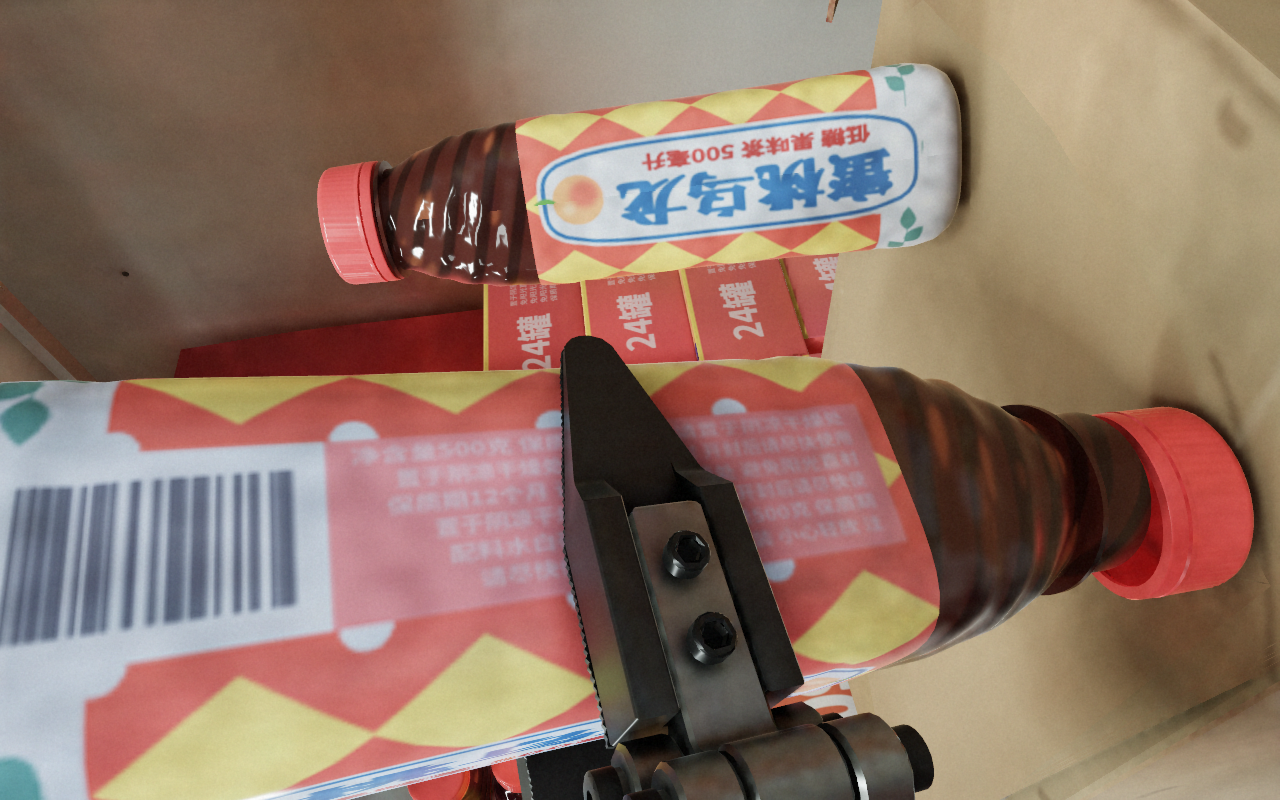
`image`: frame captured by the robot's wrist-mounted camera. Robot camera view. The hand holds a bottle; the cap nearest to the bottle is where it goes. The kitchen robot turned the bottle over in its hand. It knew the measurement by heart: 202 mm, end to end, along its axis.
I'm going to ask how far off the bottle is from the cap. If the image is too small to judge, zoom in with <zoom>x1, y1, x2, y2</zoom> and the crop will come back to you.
<zoom>520, 40, 1280, 800</zoom>
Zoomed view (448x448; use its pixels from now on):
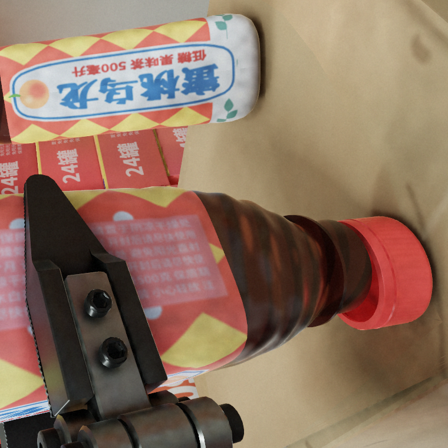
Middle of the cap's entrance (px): x=347, y=274
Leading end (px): x=328, y=265
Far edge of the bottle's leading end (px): x=294, y=271
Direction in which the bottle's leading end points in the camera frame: [0.94, -0.07, 0.33]
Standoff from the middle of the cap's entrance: 7 mm
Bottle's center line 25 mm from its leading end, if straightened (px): x=260, y=275
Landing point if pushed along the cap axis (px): x=348, y=263
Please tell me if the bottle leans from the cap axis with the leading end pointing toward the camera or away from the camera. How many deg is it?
18.1° away
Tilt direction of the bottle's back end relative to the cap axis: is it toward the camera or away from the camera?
Toward
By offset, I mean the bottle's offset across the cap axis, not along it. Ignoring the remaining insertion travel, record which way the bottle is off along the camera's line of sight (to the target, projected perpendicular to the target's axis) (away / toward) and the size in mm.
Toward, 3 mm
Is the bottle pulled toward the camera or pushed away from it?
pulled
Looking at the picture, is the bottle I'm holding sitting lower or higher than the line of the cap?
higher
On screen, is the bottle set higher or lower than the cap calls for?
higher
